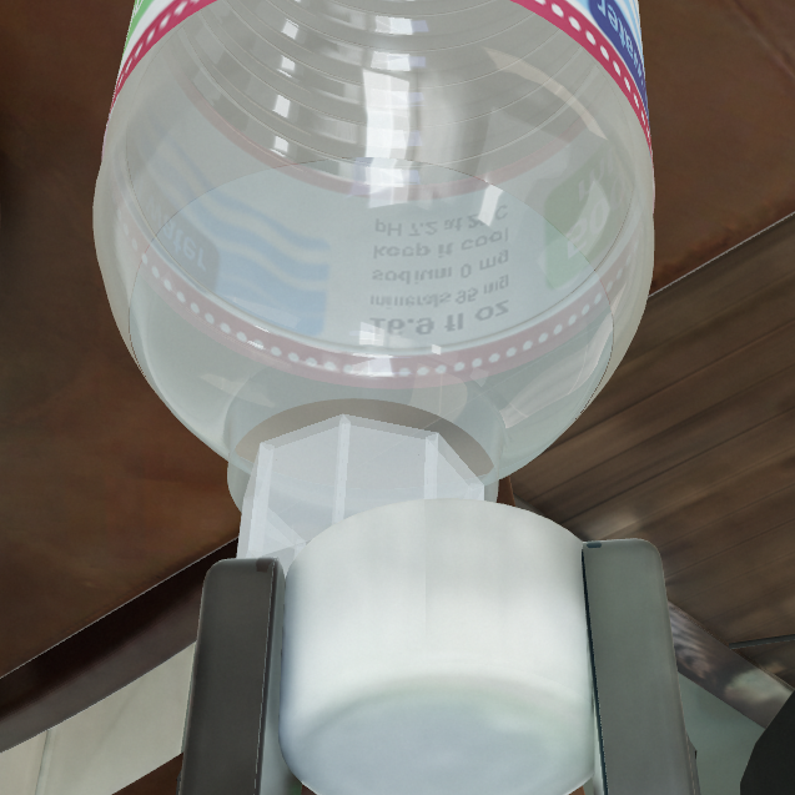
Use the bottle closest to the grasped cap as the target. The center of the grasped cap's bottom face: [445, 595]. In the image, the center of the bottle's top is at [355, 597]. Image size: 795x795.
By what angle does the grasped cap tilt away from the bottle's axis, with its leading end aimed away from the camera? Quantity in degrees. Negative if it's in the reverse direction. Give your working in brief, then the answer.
Leading end at [445, 595]
10 mm back along its center line: [446, 687]
If it were straight, that would be at [443, 688]
The difference has a component of 1.1 px toward the camera
At about 5.64 px/mm, that's 1.1 / 5.64 = 0.2 mm
Its back end leans asin(0.2 / 10) = 1° that way, so its leading end points away from the camera
Answer: +1
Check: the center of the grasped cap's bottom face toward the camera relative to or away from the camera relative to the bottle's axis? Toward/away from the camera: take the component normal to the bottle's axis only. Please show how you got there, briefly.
Leading end at [445, 595], bottle at [355, 597]
Gap along the axis ≈ 3.3 mm
Pushed straight on, it lands at [445, 565]
Its miss has a component of 35.3 px toward the camera
Scale that way ≈ 5.81 px/mm
Offset = 35.3 / 5.81 = 6.1 mm
Answer: toward
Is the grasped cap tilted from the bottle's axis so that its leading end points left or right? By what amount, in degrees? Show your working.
Leading end at [445, 595]
10 mm back along its center line: [446, 687]
If it were straight, that would be at [443, 688]
The difference has a component of 3.0 px right
At about 11.19 px/mm, that's 3.0 / 11.19 = 0.3 mm
Its back end leans asin(0.3 / 10) = 2° that way, so its leading end points left
Answer: left, 2°
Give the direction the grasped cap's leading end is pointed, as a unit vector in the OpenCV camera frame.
[-0.03, -0.79, 0.61]
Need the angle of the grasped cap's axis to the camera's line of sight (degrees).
56°
